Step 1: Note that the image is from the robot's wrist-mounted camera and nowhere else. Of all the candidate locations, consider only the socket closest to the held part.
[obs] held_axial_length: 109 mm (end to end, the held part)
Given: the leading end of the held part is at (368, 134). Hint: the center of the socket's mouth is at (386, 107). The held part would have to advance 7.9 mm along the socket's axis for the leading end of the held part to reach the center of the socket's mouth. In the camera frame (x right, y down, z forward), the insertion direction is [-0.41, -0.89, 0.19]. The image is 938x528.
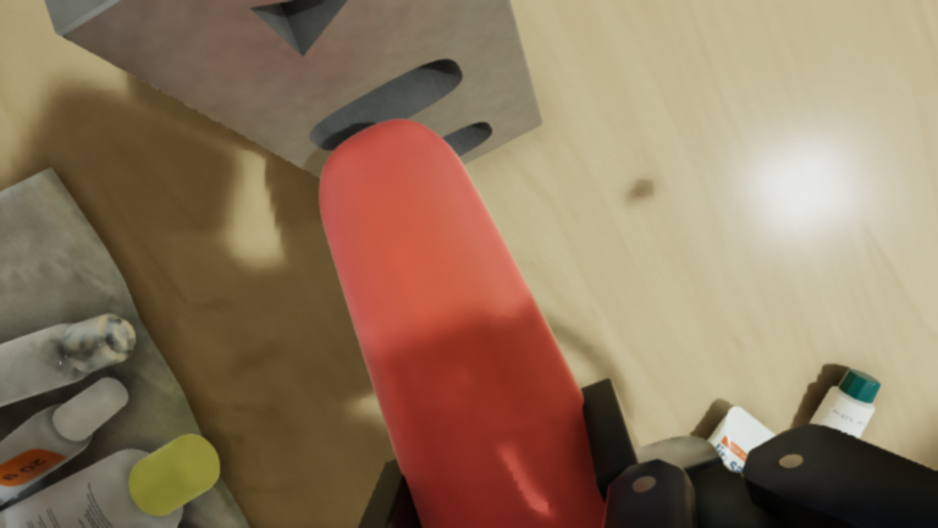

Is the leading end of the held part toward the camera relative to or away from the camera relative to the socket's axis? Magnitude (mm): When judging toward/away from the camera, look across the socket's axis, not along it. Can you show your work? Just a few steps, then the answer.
Leading end at (368, 134), socket at (386, 107)
Gap along the axis ≈ 7.9 mm
Pushed straight in, it lands at (355, 105)
Its miss has a component of 14.0 px toward the camera
Scale that way ≈ 2.0 px/mm
Offset = 14.0 / 2.0 = 7.0 mm
=> Toward, 7.0 mm
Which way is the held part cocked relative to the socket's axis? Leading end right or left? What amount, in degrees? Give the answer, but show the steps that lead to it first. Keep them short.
Leading end at (368, 134)
50 mm back along its center line: (451, 333)
If it were straight, that would be at (455, 332)
The difference has a component of 4.3 px left
At about 4.64 px/mm, that's 4.3 / 4.64 = 0.9 mm
Its tail end leans asin(0.9 / 50) = 1° that way, so its leading end points right
=> Right, 1°
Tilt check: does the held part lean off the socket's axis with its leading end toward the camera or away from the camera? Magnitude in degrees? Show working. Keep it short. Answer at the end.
If it were straight, the held part would be seen about 65° from end-on
It's seen about 64° from end-on
Its tail end leans 65 - 64 = 1° toward the camera, so its leading end points away from the camera
=> Away, 1°
